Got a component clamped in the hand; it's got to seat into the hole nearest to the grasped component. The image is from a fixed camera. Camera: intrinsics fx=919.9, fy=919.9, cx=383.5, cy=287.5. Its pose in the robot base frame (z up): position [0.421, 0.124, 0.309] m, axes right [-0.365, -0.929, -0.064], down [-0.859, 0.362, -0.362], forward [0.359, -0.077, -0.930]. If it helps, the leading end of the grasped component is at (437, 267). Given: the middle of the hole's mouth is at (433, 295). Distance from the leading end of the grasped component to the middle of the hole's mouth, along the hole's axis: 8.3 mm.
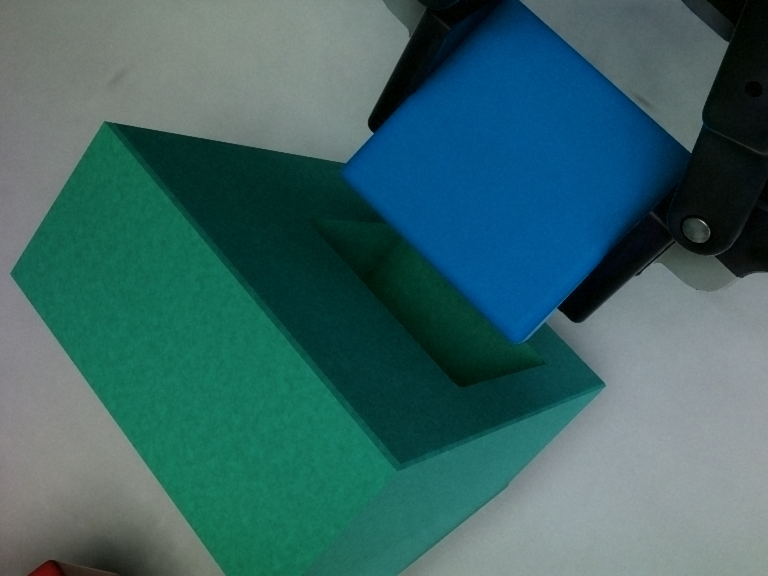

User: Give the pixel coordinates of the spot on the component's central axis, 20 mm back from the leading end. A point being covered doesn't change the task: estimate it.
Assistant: (501, 201)
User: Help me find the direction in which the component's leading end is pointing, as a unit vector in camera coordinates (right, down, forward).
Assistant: [-0.69, 0.72, 0.09]
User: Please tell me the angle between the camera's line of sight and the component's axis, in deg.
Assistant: 88 degrees
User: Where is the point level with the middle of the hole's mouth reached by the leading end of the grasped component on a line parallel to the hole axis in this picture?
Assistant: (415, 293)
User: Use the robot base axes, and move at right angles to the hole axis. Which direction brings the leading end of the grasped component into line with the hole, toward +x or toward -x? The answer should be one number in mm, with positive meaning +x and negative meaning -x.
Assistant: +0.4
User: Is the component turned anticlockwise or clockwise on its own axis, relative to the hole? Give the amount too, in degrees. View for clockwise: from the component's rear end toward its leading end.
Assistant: Anticlockwise, 11 degrees
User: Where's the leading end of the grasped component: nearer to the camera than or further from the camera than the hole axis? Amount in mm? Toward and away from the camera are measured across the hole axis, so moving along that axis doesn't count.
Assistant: Nearer, 7.2 mm
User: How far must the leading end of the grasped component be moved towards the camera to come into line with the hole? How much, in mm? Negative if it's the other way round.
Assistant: -7.2
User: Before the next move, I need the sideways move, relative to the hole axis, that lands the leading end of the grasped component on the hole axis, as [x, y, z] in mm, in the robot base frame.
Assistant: [0.4, -4.5, -6.6]
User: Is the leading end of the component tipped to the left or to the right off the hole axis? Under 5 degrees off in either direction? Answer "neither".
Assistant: neither
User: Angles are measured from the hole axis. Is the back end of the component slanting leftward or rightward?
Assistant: It slants rightward.
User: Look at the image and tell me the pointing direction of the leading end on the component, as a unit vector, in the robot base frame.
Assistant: [-0.33, 0.89, -0.30]
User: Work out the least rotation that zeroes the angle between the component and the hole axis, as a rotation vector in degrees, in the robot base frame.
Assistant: [-15, -6, -1]
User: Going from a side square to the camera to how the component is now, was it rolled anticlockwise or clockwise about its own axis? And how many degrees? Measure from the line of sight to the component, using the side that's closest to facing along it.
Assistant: Clockwise, 8 degrees
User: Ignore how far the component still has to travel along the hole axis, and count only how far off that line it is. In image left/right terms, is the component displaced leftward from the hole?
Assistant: Yes
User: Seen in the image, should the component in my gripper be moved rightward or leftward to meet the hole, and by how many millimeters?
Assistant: Rightward, 3.4 mm
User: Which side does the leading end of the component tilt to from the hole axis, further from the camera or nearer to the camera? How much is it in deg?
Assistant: Nearer, 16 degrees
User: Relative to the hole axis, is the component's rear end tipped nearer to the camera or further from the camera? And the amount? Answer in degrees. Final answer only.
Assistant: Further, 16 degrees
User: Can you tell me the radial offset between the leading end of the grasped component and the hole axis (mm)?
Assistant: 8.0 mm
